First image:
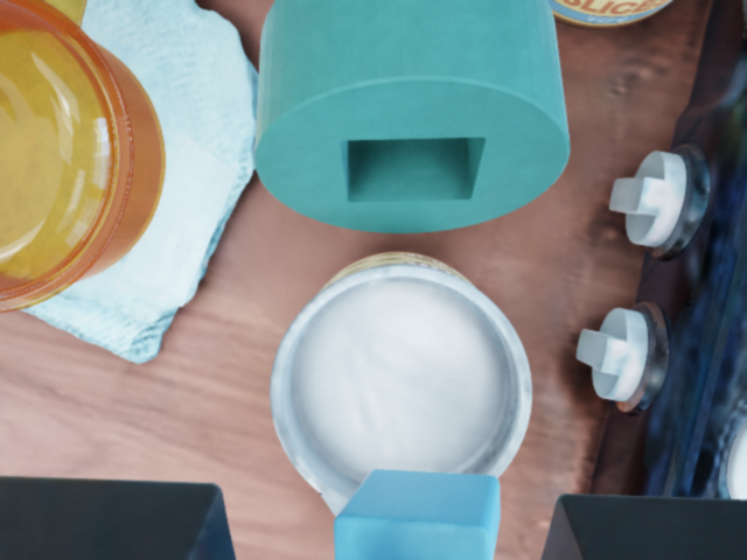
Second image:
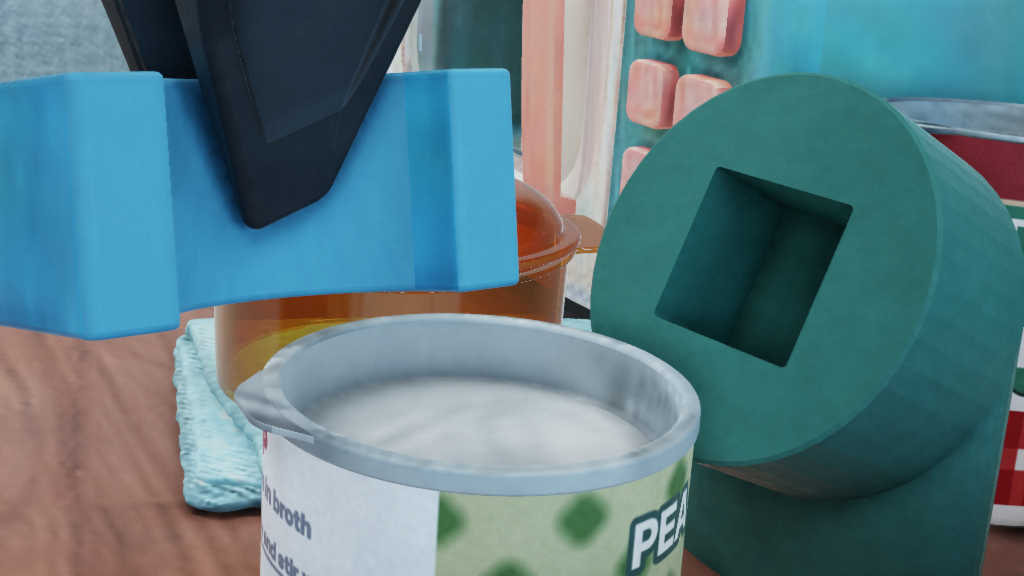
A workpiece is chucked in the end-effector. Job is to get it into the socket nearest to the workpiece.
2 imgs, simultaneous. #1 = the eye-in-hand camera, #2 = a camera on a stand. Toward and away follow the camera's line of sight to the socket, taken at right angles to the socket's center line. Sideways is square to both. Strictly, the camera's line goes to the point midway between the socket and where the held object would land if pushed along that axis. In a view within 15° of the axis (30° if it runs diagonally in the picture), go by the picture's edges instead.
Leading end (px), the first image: (421, 493)
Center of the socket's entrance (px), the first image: (410, 172)
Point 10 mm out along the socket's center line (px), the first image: (412, 211)
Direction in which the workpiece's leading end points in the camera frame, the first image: [-0.03, -1.00, -0.06]
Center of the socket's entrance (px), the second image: (749, 262)
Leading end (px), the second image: (449, 177)
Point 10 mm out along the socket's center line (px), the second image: (717, 245)
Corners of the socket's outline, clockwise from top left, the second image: (717, 165), (854, 206), (784, 368), (652, 315)
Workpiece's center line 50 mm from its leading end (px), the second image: (120, 200)
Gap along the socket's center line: 70.6 mm
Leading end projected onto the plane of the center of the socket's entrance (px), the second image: (728, 314)
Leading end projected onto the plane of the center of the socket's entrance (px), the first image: (411, 191)

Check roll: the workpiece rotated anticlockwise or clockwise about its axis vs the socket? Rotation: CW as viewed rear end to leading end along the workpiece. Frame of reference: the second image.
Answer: Anticlockwise

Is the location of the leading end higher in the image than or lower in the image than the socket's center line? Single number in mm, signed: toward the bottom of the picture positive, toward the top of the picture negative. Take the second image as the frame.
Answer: 9.6

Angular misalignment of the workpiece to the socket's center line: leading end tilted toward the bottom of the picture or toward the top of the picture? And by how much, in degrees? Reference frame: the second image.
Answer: Up, 23.0°

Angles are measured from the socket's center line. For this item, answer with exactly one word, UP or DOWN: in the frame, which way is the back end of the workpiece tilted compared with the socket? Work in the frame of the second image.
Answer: DOWN
